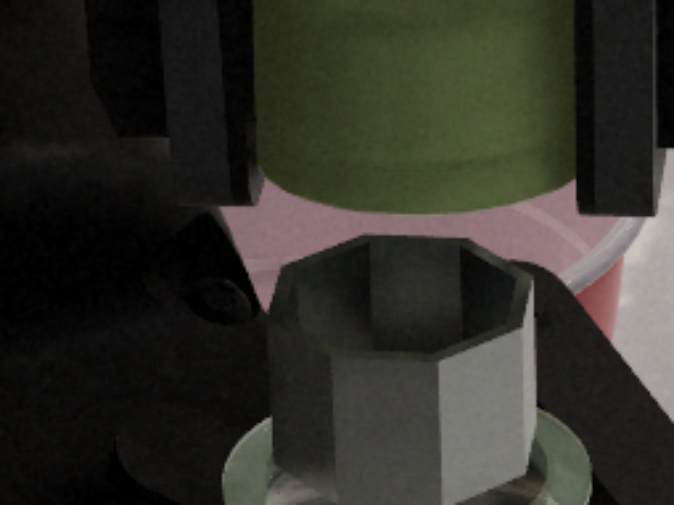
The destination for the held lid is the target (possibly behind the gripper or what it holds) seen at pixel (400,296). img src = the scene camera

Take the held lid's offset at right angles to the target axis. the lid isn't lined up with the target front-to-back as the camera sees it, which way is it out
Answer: back, away from the camera
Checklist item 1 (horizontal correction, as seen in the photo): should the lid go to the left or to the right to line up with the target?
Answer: Left
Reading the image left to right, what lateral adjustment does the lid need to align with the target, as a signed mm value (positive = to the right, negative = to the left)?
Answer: -2.4 mm
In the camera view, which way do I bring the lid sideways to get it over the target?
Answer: To the left
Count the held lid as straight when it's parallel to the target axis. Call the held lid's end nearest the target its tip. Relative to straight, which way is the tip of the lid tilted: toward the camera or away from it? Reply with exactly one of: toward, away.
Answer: toward
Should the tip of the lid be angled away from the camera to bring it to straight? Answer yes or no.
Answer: yes
